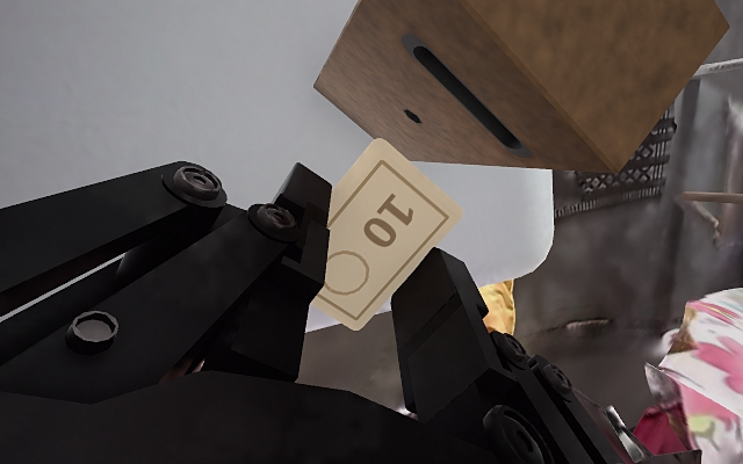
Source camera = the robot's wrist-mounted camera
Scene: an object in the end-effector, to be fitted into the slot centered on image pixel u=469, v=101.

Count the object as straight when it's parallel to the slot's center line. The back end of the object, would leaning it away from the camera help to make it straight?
No

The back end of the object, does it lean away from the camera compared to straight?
Yes

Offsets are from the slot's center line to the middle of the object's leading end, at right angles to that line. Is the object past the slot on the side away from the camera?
Yes

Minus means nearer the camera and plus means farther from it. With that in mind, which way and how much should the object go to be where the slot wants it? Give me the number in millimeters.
-12.1 mm

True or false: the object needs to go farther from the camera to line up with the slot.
False

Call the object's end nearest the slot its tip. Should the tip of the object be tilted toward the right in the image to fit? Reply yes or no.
no

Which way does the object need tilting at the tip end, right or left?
Left

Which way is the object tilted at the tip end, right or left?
Right
